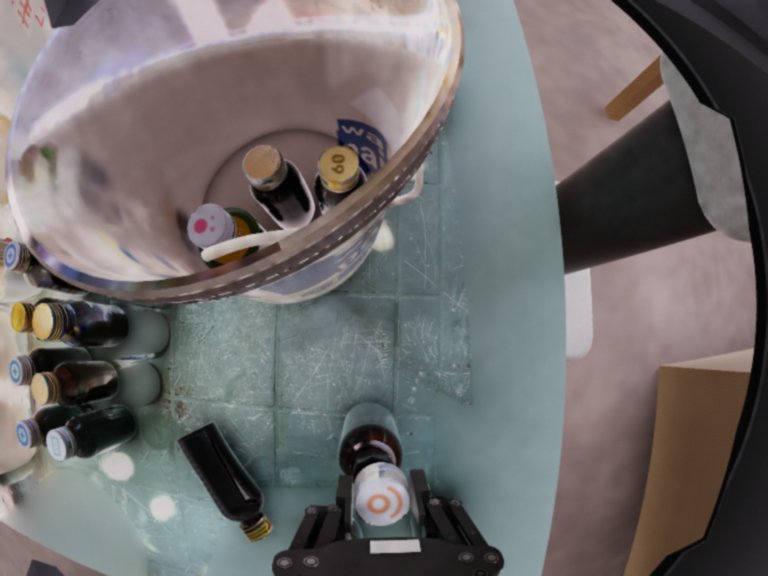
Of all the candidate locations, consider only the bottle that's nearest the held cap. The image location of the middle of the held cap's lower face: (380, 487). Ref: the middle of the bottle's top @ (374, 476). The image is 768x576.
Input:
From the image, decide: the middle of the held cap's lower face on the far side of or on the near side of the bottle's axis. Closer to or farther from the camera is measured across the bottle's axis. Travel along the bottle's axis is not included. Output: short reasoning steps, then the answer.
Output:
Leading end at (380, 487), bottle at (374, 476)
Gap along the axis ≈ 12.6 mm
Pushed straight on, it lands at (379, 478)
Its miss has a component of 2.6 px to the far side
Scale that way ≈ 1.47 px/mm
Offset = 2.6 / 1.47 = 1.8 mm
Answer: Far side
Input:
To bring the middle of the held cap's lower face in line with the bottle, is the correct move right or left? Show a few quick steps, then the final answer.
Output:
Leading end at (380, 487), bottle at (374, 476)
Gap along the axis ≈ 12.6 mm
Pushed straight on, it lands at (379, 478)
Its miss has a component of 4.6 px right
Scale that way ≈ 1.68 px/mm
Offset = 4.6 / 1.68 = 2.7 mm
Answer: Left
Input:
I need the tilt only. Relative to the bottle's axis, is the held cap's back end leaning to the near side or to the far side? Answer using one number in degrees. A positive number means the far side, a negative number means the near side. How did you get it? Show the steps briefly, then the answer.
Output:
If it were straight, the held cap would be seen about 25° from end-on
It's seen about 25° from end-on
Its back end leans 25 - 25 = 0°
Answer: 0
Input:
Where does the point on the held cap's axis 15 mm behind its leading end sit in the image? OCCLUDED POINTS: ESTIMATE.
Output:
(381, 498)
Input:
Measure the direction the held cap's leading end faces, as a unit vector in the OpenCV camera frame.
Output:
[-0.06, 0.11, 0.99]
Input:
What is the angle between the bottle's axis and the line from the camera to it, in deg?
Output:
23
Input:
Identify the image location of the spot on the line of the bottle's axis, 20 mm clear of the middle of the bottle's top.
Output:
(375, 490)
